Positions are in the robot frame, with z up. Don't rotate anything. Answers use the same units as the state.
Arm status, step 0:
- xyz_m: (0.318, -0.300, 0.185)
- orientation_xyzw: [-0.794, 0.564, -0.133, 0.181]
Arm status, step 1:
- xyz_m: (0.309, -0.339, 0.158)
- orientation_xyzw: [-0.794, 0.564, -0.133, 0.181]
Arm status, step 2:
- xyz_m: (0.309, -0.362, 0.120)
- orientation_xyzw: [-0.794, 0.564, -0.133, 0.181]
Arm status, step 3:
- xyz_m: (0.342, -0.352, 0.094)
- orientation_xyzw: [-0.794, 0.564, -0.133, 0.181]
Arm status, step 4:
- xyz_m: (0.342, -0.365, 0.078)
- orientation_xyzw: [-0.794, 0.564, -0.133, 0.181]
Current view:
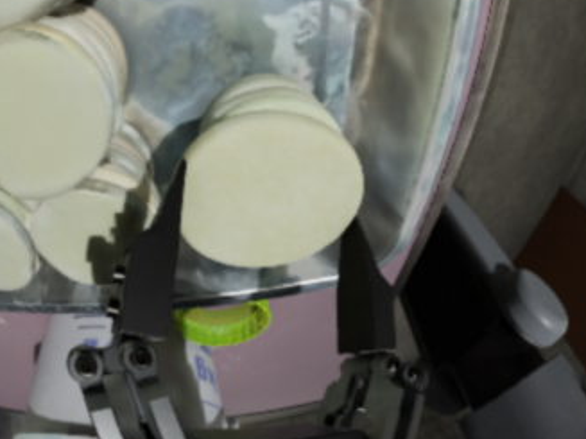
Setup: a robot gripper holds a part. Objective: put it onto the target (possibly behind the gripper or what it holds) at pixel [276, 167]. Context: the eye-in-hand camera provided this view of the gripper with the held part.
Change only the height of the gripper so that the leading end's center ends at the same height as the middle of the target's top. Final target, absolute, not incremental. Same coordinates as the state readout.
(0.342, -0.365, 0.043)
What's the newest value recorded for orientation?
[-0.794, 0.564, -0.133, 0.181]
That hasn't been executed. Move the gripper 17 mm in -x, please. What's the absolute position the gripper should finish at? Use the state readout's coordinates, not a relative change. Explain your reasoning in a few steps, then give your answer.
Now at (0.342, -0.365, 0.078)
Move by (-0.017, 0.000, 0.000)
x: 0.342 - 0.017 = 0.325
y: -0.365 + 0.000 = -0.365
z: 0.078 + 0.000 = 0.078
Final answer: (0.325, -0.365, 0.078)
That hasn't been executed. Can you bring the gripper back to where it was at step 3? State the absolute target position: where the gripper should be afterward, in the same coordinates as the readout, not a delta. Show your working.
Now at (0.342, -0.365, 0.078)
Move by (0.000, 0.013, 0.016)
x: 0.342 + 0.000 = 0.342
y: -0.365 + 0.013 = -0.352
z: 0.078 + 0.016 = 0.094
Final answer: (0.342, -0.352, 0.094)
